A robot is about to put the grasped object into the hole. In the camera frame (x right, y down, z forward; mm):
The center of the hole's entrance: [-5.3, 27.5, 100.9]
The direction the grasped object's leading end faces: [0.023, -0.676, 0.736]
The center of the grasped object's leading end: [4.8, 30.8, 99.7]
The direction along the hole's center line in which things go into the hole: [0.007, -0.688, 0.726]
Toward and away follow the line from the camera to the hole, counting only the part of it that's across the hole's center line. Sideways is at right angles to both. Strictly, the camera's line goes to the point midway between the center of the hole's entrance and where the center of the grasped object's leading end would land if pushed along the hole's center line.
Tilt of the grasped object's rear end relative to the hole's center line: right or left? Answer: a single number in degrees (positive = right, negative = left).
-1
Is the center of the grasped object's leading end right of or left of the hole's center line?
Right
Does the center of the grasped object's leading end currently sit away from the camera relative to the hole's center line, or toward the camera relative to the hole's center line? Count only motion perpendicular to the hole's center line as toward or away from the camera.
Away
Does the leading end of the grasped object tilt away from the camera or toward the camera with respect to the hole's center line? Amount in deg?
Away, 1°
